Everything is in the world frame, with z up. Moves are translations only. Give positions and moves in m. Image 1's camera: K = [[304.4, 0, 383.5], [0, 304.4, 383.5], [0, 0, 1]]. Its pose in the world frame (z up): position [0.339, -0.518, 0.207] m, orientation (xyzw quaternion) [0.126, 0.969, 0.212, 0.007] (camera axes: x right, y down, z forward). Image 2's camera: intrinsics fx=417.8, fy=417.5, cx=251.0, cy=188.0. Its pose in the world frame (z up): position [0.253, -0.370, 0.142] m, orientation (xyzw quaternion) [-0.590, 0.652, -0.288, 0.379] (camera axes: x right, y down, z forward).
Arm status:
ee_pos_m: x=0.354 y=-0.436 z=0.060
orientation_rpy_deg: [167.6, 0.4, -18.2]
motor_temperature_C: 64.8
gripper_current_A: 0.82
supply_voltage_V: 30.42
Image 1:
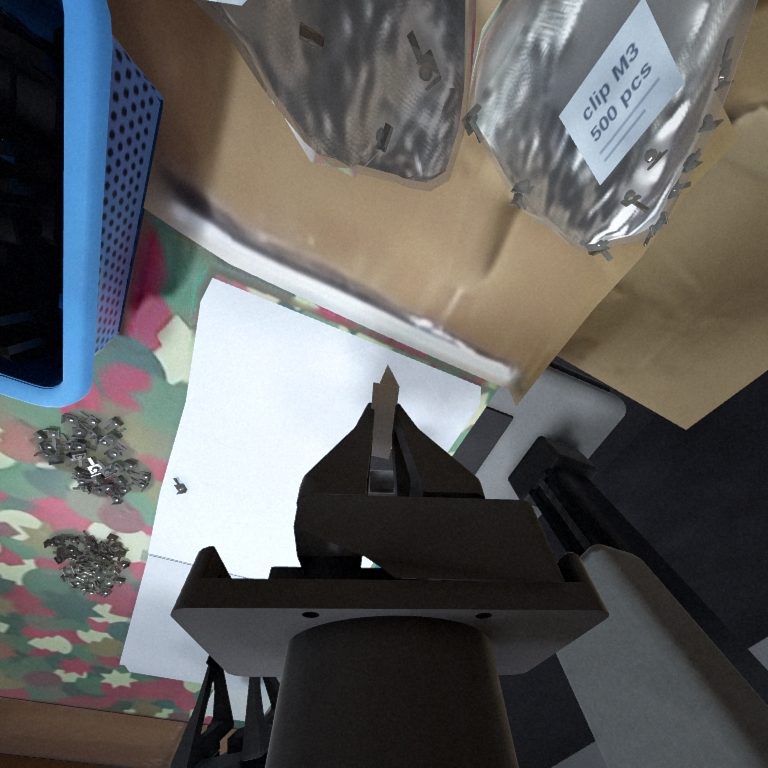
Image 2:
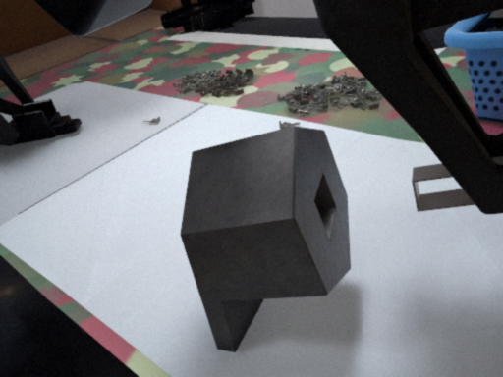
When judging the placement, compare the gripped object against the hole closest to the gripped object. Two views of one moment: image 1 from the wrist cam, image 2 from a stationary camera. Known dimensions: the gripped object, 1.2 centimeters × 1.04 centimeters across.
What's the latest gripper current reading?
0.82 A

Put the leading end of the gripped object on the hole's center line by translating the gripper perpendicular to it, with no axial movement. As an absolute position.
x=0.350 y=-0.434 z=0.062
